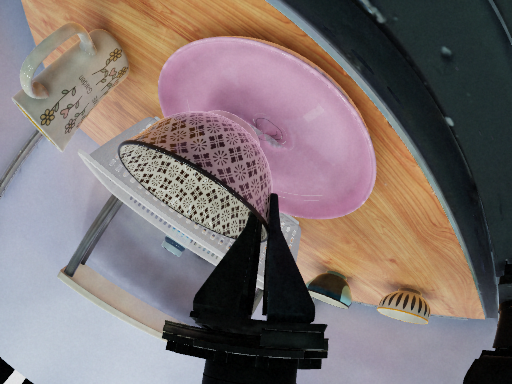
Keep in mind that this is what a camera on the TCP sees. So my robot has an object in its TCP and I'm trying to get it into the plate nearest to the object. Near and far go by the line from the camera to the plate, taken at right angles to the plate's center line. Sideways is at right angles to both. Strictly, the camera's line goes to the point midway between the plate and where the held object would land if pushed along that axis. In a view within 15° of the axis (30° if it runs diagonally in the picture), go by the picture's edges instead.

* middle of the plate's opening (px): [252, 152]
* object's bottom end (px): [230, 134]
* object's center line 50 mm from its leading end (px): [196, 187]
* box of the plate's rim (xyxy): [160, 41, 371, 217]
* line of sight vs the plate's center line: 59°
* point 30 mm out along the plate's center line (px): [233, 180]
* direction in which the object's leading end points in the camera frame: [0.41, -0.82, 0.40]
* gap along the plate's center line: 4 mm
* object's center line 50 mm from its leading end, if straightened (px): [192, 185]
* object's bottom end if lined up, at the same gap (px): [249, 155]

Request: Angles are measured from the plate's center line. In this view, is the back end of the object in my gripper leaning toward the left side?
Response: No

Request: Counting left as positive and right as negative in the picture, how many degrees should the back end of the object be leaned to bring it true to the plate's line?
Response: 4°

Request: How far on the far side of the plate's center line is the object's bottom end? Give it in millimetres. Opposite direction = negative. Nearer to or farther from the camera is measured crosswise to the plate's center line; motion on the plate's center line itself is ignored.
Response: -9
